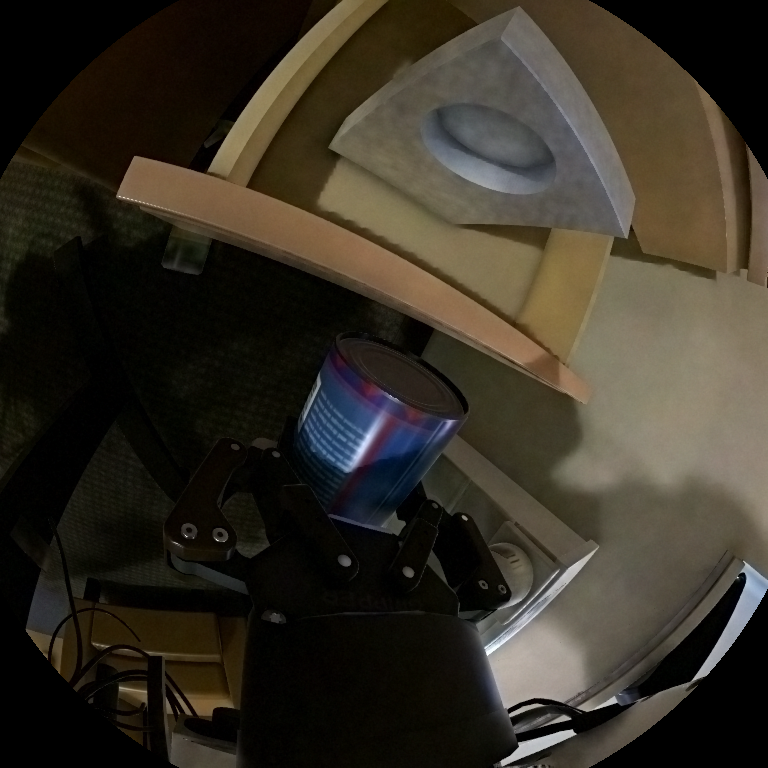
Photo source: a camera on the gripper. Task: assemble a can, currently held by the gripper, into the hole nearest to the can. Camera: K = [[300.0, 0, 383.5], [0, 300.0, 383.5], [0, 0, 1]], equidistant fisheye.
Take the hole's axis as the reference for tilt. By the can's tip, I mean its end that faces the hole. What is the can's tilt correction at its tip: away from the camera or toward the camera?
The tip needs 9° away from the camera.

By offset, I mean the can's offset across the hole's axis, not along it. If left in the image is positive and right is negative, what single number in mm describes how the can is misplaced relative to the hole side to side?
-6.5 mm

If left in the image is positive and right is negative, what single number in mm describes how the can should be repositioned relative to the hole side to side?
+6.5 mm

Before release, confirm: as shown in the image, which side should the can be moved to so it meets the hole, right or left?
Left

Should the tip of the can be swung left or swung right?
It should be swung left.
